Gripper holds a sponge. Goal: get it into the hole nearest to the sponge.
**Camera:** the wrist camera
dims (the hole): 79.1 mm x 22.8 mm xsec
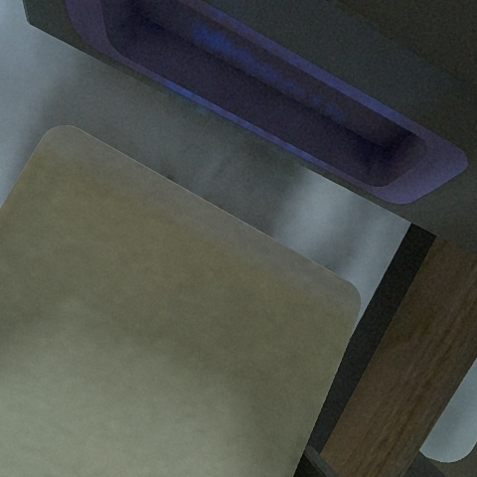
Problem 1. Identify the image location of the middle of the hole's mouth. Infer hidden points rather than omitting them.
(264, 95)

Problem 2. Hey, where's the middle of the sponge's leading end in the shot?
(224, 217)

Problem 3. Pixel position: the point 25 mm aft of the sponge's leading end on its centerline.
(173, 325)

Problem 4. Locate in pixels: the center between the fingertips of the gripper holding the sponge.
(121, 415)

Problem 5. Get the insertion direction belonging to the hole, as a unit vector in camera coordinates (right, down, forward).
[0.36, -0.89, 0.29]

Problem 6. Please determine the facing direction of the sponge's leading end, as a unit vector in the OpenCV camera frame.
[0.43, -0.89, 0.16]

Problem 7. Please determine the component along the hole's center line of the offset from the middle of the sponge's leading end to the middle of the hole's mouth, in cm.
2.78 cm

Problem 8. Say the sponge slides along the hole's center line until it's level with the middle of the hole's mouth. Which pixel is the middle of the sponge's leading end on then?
(265, 113)

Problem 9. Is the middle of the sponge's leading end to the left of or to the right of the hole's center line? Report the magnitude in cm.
Right, 0.19 cm

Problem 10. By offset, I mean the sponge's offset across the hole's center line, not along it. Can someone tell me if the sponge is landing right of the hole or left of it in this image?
It's landing right of it.

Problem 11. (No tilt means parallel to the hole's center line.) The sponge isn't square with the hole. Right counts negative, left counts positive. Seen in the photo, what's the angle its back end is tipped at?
3.9°

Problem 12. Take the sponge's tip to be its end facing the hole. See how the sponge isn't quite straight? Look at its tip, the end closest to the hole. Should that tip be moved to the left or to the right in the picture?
Left

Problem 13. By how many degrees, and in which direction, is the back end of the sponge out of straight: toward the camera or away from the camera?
7.1°, away from the camera

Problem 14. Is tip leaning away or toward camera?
toward

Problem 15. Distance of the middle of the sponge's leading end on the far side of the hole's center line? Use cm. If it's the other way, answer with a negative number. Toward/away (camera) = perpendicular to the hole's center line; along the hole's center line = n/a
0.59

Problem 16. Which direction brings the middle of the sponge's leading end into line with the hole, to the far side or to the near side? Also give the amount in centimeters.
Near side, 0.59 cm

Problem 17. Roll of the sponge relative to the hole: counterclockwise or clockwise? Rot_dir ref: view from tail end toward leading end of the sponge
Clockwise
